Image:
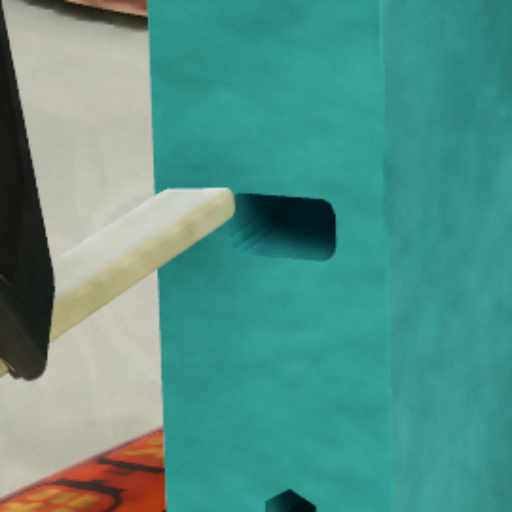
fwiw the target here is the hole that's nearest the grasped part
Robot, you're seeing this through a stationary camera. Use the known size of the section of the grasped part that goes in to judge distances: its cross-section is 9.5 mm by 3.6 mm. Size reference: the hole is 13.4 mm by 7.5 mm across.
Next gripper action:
Twist the grasped part 5° clockwise, as seen from its tail end. Shift the grasped part 6 mm right and 5 mm toward the bottom of the picture. Then push it straight in.
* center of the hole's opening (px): [282, 227]
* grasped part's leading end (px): [203, 200]
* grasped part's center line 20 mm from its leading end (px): [133, 246]
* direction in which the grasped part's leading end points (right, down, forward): [0.33, -0.24, 0.91]
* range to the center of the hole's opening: 49.9 cm
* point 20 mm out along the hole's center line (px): [215, 274]
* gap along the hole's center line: 10 mm
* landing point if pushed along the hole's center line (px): [234, 178]
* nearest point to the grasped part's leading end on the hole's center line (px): [251, 249]
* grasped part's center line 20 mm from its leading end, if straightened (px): [132, 247]
